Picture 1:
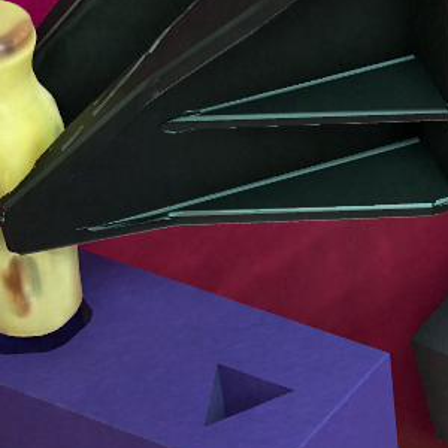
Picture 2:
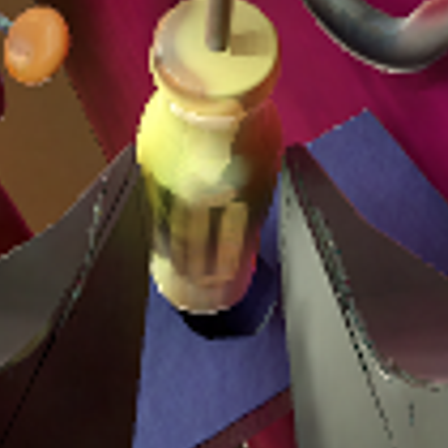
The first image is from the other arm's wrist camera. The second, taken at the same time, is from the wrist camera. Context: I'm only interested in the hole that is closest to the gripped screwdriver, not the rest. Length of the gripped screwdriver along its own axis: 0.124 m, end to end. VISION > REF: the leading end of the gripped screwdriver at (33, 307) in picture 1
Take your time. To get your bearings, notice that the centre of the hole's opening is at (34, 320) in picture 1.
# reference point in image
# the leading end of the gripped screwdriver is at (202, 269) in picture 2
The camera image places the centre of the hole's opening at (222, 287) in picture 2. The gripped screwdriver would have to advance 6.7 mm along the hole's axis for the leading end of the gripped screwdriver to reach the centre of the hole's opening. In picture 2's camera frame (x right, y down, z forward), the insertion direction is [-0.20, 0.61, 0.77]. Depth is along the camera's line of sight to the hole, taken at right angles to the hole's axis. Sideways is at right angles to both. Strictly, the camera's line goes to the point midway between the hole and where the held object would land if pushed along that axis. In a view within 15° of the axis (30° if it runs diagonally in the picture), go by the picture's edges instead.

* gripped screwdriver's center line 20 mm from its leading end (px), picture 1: (19, 230)
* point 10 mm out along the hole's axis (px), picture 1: (25, 279)
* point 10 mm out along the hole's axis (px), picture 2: (233, 265)
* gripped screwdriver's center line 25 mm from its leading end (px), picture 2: (207, 204)
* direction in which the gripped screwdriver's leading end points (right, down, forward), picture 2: [-0.06, 0.61, 0.79]
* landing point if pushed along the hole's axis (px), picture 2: (196, 284)
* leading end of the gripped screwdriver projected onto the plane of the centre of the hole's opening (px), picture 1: (39, 334)

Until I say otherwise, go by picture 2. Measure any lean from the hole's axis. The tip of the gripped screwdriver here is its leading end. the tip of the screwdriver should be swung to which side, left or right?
left

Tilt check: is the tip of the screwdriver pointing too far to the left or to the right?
right

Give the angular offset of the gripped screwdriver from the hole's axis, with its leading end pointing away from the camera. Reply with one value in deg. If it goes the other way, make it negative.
4

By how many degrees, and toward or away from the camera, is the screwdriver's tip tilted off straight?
4 degrees, away from the camera.
